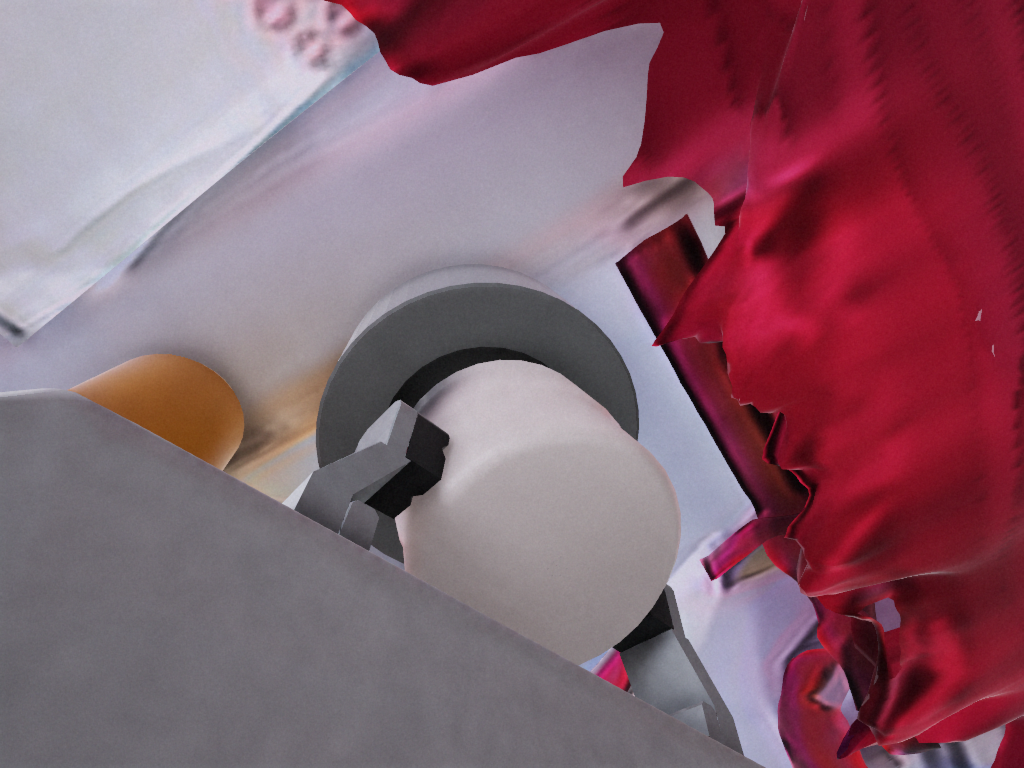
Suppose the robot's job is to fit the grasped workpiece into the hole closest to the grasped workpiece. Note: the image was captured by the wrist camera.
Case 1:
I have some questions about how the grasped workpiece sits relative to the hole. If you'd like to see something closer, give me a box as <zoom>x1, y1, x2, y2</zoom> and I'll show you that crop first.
<zoom>200, 180, 620, 600</zoom>
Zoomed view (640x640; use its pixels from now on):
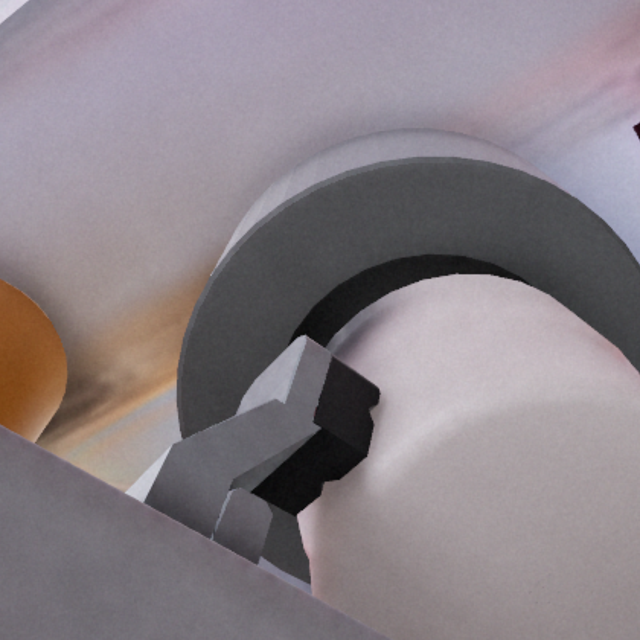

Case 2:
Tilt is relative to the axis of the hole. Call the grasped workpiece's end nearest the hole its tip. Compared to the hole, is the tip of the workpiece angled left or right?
Left.

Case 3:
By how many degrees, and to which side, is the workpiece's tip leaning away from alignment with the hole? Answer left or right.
6 degrees, left

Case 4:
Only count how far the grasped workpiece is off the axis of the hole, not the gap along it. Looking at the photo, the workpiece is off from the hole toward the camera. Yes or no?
Yes

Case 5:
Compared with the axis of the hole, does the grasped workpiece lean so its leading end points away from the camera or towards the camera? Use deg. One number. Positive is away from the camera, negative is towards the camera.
2

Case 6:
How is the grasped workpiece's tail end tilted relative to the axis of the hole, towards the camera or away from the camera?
towards

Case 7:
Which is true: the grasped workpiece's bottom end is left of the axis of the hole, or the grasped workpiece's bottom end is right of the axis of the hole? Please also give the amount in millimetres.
4.4 mm right

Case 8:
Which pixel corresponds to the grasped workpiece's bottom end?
(461, 434)

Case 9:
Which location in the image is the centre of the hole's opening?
(434, 404)

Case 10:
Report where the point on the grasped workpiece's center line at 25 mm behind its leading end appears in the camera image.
(491, 491)

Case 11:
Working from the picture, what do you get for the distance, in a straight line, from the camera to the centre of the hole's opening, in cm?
19.1 cm

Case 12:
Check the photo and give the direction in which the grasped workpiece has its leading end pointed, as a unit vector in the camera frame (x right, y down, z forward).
[-0.24, -0.28, 0.93]

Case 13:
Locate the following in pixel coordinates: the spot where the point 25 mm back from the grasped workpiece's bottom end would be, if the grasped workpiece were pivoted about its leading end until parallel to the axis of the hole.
(478, 498)

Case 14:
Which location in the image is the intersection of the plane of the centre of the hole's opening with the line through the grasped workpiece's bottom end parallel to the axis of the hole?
(450, 395)
